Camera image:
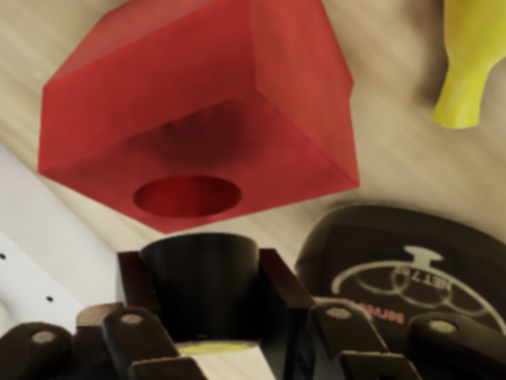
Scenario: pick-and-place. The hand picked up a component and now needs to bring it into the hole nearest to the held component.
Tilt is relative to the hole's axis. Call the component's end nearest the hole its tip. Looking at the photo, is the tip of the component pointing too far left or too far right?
It's pointing too far left.
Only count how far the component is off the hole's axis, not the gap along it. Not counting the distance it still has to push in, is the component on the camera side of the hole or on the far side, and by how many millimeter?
On the camera side, 24.2 mm.
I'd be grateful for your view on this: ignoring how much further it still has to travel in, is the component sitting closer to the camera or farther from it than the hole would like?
closer
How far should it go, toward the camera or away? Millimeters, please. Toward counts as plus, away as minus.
-24.2 mm
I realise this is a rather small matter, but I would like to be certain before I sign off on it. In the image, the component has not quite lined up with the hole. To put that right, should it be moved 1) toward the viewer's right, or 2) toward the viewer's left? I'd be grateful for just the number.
2
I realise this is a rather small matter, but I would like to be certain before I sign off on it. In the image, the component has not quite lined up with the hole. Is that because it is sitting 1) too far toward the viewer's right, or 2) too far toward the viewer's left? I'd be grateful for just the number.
1
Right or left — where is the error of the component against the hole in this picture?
Right
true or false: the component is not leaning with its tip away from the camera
true
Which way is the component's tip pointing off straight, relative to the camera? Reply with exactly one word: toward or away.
toward
